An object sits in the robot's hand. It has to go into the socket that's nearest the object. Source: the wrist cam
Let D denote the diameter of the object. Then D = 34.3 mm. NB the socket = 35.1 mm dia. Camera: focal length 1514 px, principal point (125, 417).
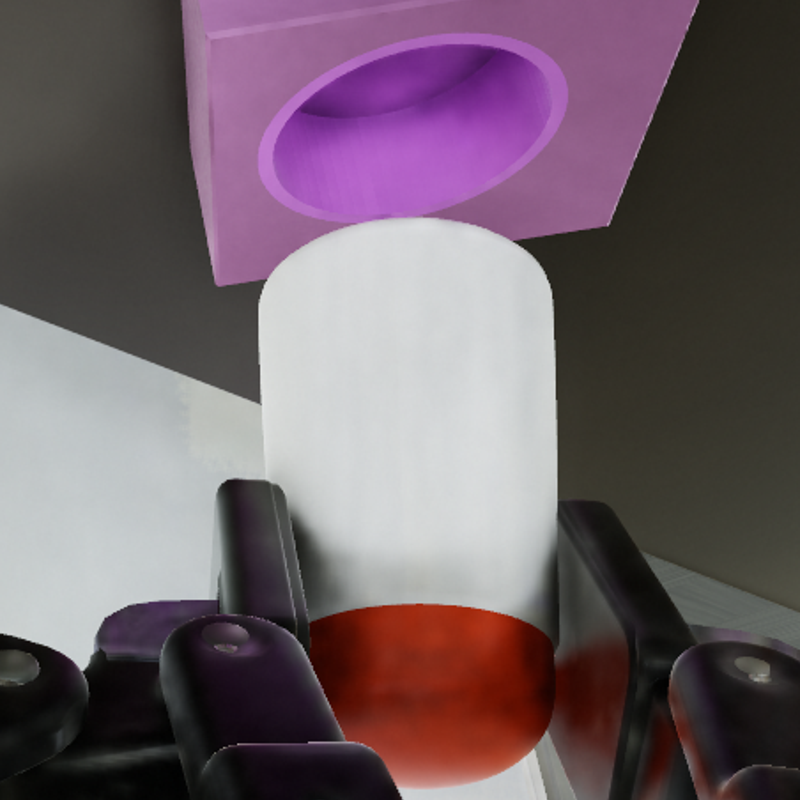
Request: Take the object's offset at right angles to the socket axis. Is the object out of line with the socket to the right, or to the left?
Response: left

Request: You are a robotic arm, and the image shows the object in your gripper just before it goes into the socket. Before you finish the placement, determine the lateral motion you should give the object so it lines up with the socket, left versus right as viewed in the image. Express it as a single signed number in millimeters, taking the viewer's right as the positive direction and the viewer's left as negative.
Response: +6 mm

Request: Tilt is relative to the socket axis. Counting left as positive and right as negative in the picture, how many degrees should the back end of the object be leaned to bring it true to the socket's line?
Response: -9°

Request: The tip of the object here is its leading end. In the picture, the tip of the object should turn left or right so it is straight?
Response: left

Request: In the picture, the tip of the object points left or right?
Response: right

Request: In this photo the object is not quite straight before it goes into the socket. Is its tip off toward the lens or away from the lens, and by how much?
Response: Away from the lens, 7°
